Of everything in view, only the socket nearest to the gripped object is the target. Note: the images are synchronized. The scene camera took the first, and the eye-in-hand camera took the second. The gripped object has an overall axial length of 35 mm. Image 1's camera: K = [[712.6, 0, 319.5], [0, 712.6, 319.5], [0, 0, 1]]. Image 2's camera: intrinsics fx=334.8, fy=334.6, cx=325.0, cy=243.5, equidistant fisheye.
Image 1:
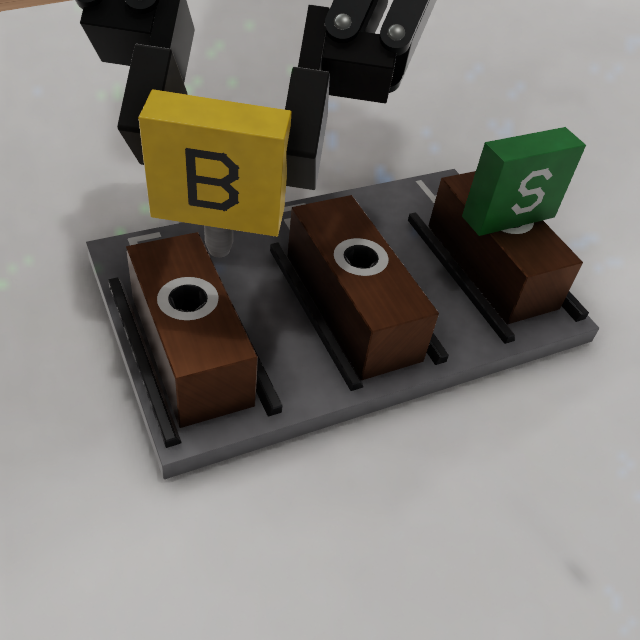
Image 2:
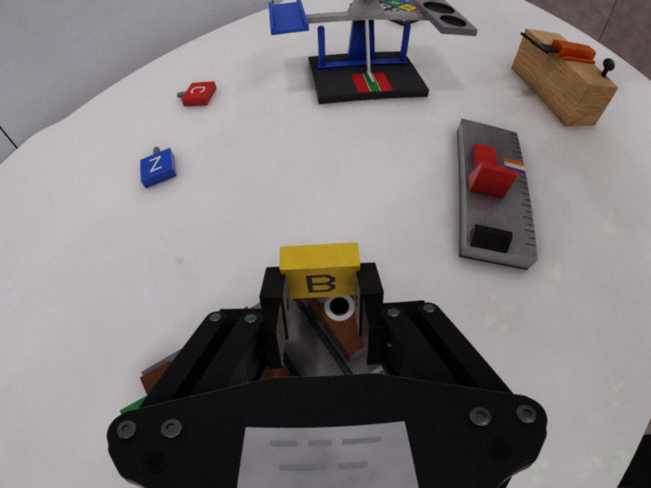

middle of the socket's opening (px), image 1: (187, 297)
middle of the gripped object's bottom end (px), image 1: (219, 250)
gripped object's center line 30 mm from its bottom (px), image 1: (217, 136)
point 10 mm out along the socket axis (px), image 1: (186, 266)
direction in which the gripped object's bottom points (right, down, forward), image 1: [-0.10, 0.63, 0.77]
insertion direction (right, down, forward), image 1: [-0.10, 0.68, 0.73]
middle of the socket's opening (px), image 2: (339, 306)
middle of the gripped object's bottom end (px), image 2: (322, 297)
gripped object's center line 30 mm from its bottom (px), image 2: (319, 262)
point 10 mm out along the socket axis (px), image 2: (339, 299)
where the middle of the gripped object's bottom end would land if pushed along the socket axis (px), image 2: (323, 309)
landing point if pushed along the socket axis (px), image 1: (219, 299)

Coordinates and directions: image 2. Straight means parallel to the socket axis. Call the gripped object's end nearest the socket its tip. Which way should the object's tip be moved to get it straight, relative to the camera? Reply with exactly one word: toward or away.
away

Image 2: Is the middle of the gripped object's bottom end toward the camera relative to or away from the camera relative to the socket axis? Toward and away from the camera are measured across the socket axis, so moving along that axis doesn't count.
toward

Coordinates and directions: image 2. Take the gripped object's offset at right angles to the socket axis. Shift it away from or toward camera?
Away

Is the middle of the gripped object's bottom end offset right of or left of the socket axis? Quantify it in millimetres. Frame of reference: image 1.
right, 7.2 mm
